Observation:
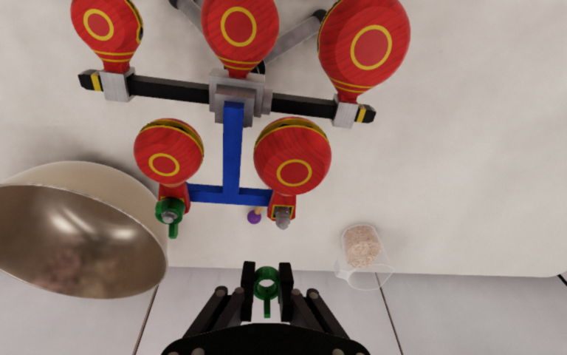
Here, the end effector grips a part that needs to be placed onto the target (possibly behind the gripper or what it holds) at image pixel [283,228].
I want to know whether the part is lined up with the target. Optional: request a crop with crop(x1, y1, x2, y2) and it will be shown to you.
crop(190, 180, 320, 310)
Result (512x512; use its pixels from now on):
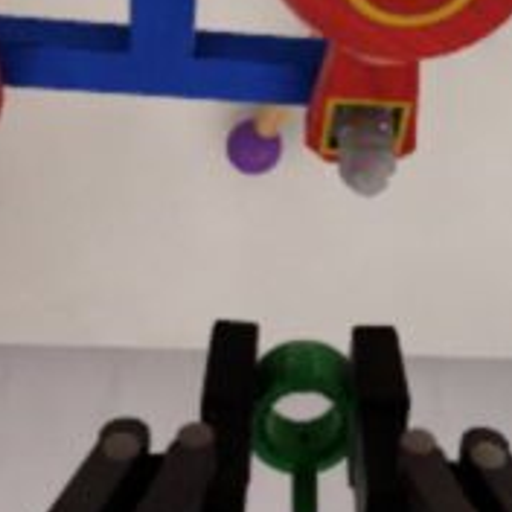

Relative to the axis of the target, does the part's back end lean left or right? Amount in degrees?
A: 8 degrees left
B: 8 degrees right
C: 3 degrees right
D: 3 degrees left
C

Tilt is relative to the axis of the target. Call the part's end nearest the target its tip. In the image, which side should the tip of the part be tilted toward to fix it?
Right

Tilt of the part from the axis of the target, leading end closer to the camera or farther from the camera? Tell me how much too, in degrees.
farther, 24 degrees

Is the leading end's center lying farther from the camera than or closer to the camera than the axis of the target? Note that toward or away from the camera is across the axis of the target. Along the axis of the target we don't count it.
farther

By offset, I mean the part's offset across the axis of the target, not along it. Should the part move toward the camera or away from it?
toward
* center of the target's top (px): (368, 189)
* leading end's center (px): (302, 385)
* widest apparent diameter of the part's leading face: 108 px
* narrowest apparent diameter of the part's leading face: 93 px
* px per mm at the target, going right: 5.5
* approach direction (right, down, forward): [-0.03, -0.63, 0.78]
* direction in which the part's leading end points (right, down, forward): [-0.07, -0.26, 0.96]
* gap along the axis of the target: 31.5 mm
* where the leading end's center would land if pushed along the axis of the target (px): (305, 234)
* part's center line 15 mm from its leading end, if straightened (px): (300, 472)
